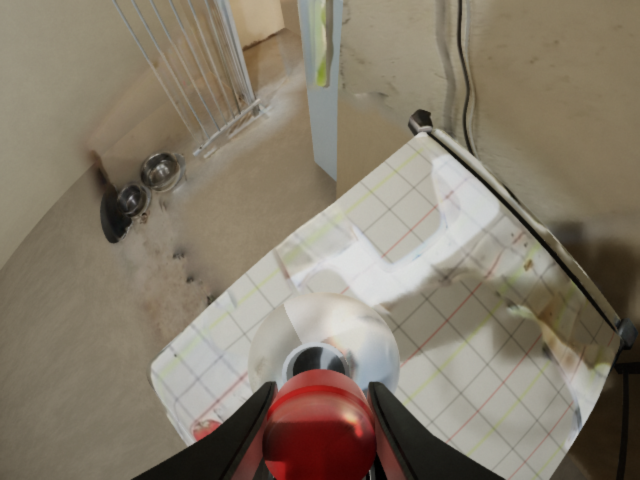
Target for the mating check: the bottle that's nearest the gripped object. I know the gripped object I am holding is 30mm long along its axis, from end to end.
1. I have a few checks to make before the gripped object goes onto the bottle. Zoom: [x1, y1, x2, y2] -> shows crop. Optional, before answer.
[200, 280, 400, 480]
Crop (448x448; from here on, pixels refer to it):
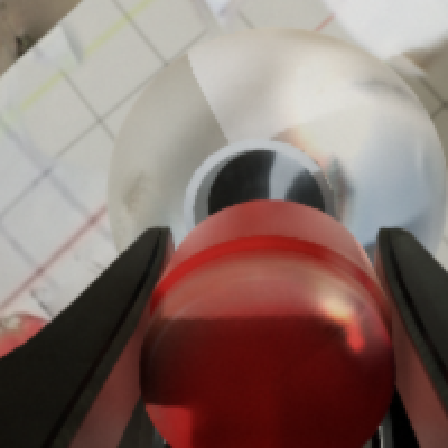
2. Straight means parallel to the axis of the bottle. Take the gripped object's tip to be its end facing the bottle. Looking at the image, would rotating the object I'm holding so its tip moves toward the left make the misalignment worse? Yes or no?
Yes
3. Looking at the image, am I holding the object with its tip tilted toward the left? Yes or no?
Yes
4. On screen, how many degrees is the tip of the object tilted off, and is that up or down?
7°, up
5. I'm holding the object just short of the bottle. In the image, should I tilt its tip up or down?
Down
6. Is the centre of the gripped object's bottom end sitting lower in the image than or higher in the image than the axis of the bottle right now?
lower
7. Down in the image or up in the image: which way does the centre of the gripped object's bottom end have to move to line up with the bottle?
up
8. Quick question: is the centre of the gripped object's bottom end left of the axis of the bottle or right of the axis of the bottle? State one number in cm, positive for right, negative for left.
0.23
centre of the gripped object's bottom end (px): (270, 295)
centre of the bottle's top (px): (258, 212)
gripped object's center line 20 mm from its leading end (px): (268, 351)
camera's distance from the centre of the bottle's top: 11.0 cm
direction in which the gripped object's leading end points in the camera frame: [0.01, 0.20, 0.98]
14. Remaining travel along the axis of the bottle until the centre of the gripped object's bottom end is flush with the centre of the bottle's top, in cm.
Hard to tell when looking along the axis: about 0.20 to 1.40 cm. A side view would help.
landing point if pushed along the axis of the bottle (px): (274, 284)
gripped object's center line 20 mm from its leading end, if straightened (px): (257, 329)
